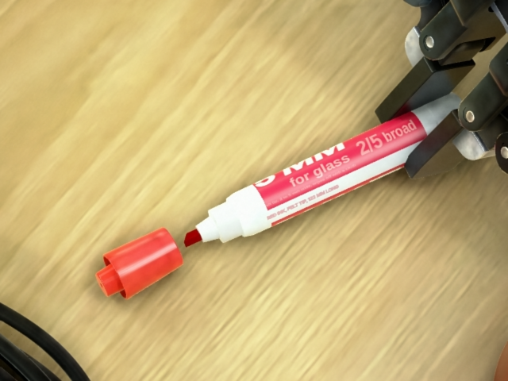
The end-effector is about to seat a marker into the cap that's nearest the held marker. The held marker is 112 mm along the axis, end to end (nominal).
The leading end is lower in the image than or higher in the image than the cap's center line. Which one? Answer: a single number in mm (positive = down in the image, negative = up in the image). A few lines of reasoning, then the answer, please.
Leading end at [183, 243], cap at [172, 245]
Gap along the axis ≈ 3.4 mm
Pushed straight in, it lands at [175, 247]
Its miss has a component of 2.7 px down in the image
Scale that way ≈ 2.84 px/mm
Offset = 2.7 / 2.84 = 1.0 mm
Answer: 1.0
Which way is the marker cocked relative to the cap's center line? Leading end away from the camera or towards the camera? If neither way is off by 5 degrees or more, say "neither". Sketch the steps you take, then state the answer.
Leading end at [183, 243]
50 mm back along its center line: [310, 185]
If it were straight, that would be at [304, 177]
The difference has a component of 1.9 px towards the camera
At about 0.72 px/mm, that's 1.9 / 0.72 = 2.6 mm
Its back end leans asin(2.6 / 50) = 3° that way, so its leading end points away from the camera
Answer: neither
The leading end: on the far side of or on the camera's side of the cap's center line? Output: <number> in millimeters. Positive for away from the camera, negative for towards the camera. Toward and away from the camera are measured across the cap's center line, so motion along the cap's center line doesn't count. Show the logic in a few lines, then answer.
Leading end at [183, 243], cap at [172, 245]
Gap along the axis ≈ 3.4 mm
Pushed straight in, it lands at [175, 247]
Its miss has a component of 1.3 px towards the camera
Scale that way ≈ 0.47 px/mm
Offset = 1.3 / 0.47 = 2.8 mm
Answer: -2.8
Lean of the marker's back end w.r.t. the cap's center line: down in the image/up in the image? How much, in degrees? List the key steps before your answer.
Leading end at [183, 243]
50 mm back along its center line: [310, 185]
If it were straight, that would be at [304, 177]
The difference has a component of 9.8 px down in the image
At about 2.79 px/mm, that's 9.8 / 2.79 = 3.5 mm
Its back end leans asin(3.5 / 50) = 4° that way, so its leading end points up in the image
Answer: Down, 4 degrees
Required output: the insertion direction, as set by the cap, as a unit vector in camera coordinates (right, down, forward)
[-0.86, 0.47, -0.23]
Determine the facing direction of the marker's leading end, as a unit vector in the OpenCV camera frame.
[-0.90, 0.41, -0.17]
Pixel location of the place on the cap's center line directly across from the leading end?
[181, 241]
